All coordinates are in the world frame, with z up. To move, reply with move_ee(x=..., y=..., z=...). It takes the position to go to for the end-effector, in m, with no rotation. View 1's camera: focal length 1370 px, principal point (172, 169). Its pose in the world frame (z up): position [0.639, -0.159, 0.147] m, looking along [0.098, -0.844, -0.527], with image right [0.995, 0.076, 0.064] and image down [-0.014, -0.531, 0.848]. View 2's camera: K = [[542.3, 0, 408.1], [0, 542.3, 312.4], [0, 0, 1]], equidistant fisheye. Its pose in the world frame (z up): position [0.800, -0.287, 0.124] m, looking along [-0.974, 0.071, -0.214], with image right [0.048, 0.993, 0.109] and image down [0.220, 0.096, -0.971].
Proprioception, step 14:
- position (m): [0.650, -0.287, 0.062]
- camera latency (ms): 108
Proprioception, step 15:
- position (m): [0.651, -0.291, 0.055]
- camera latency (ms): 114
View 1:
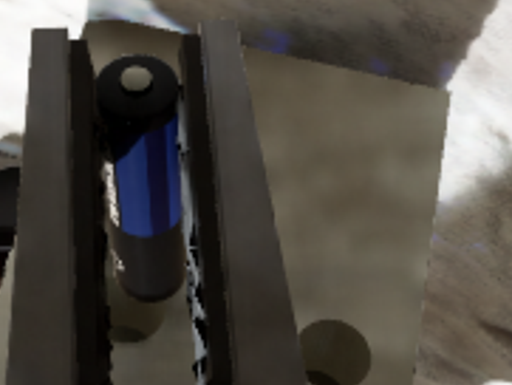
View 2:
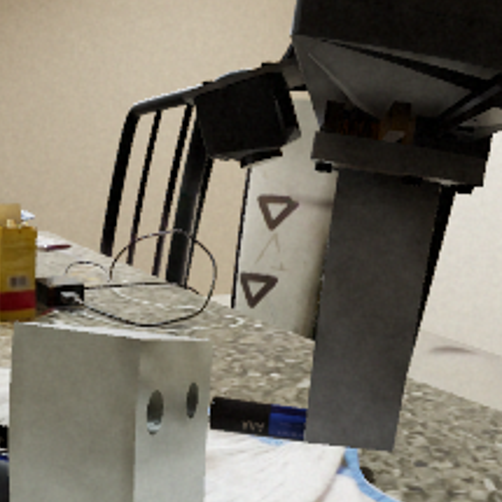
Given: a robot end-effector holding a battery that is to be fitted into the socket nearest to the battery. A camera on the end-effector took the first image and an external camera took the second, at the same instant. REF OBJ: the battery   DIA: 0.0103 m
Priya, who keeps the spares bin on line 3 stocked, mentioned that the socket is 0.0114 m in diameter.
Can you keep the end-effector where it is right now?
move_ee(x=0.651, y=-0.291, z=0.055)
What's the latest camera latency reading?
114 ms
